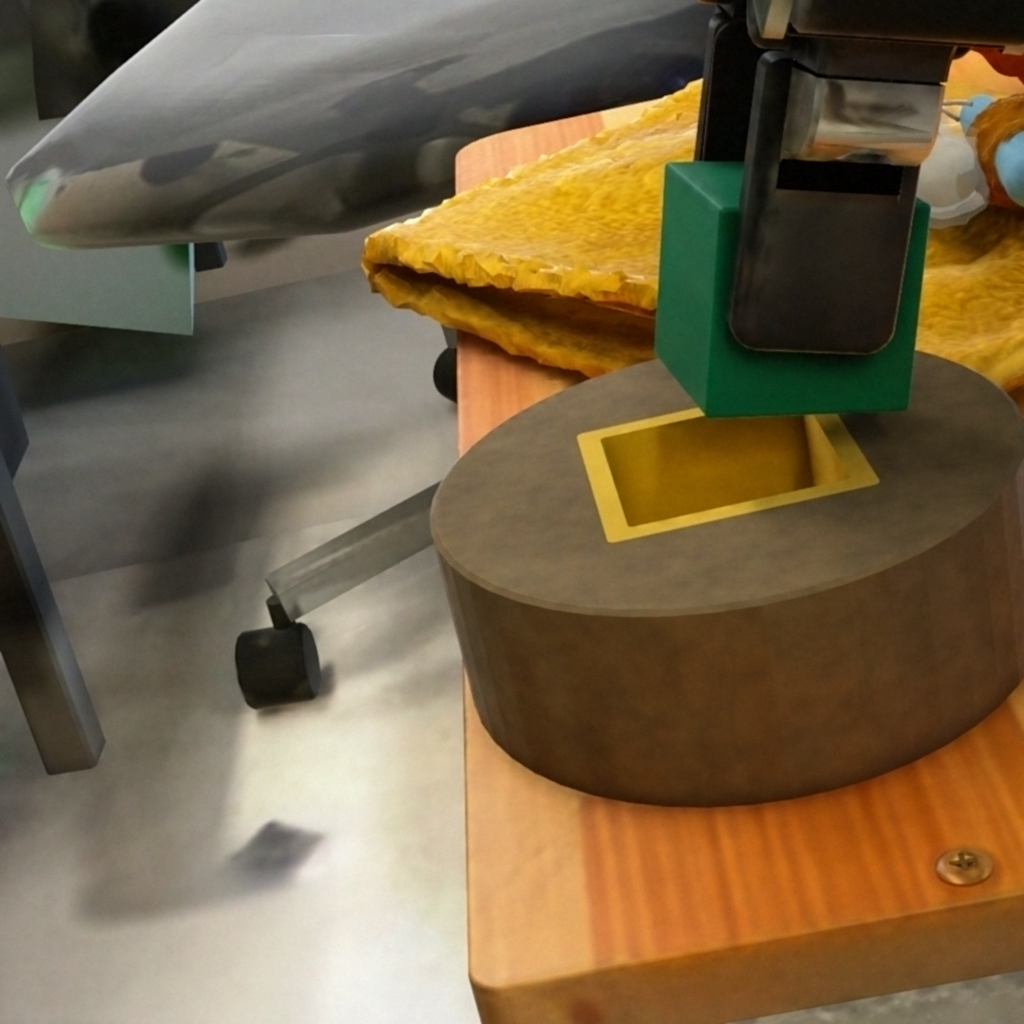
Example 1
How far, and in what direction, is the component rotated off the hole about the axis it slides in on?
6 degrees counterclockwise

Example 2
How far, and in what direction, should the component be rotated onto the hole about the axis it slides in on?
6 degrees clockwise

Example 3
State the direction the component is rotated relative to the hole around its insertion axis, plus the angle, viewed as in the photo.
counterclockwise, 6°

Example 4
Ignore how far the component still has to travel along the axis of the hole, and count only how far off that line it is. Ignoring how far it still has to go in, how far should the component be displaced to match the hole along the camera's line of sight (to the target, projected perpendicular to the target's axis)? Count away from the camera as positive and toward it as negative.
-1.2 mm

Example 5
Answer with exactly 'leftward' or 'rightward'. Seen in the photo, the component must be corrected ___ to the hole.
leftward

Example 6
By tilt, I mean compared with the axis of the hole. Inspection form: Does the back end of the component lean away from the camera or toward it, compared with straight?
The back end leans 4° away from the camera.

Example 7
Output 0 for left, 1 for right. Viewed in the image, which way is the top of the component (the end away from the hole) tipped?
1

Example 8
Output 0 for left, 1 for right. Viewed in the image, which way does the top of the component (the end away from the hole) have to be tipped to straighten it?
0

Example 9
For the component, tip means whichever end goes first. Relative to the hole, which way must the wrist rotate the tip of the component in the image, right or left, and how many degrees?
Right, 13 degrees
